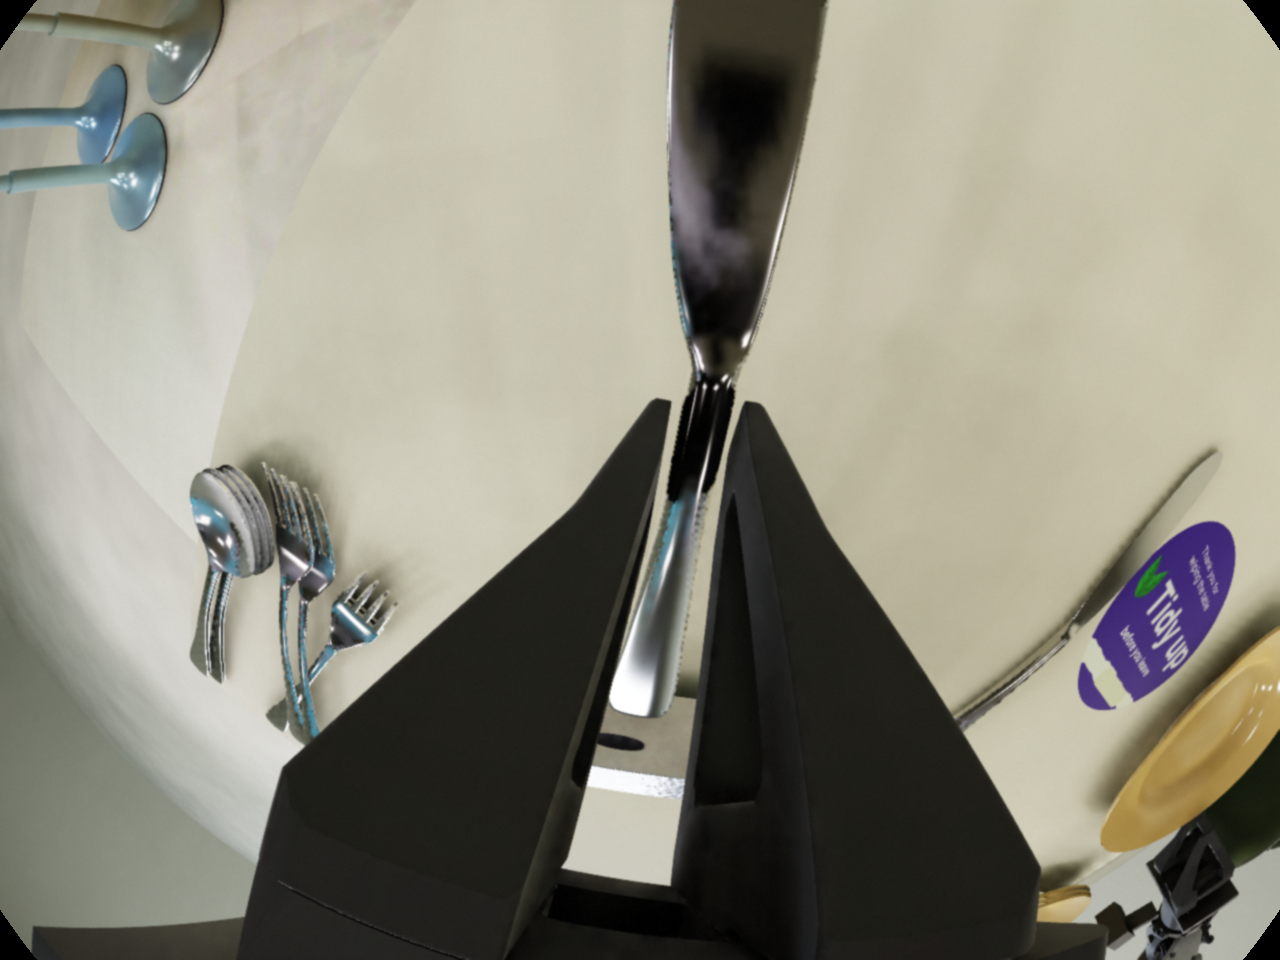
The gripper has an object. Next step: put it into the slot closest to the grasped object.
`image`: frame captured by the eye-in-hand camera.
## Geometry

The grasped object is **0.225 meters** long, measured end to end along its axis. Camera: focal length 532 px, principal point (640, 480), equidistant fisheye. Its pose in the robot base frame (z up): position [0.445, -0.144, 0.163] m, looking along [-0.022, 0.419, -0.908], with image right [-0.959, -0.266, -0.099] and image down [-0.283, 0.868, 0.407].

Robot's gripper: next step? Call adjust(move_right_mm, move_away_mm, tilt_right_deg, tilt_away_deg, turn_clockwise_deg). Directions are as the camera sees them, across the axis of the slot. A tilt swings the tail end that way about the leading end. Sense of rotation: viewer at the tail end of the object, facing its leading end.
adjust(-4.0, 3.1, 0, -1, 0)

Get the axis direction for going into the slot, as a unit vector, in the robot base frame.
[-0.13, 0.96, -0.25]

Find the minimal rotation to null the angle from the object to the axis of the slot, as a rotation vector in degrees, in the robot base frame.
[-1, 0, 0]

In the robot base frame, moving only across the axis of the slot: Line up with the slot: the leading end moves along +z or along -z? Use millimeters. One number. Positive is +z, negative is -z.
-3.2
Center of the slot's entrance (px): (617, 741)
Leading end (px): (635, 714)
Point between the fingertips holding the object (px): (701, 424)
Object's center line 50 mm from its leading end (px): (658, 620)
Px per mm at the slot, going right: 2.8
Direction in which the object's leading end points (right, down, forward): [-0.11, 0.78, 0.62]
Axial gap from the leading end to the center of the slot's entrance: 32.1 mm
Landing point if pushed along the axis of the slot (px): (626, 751)
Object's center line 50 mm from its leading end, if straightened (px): (658, 622)
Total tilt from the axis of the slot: 1 deg
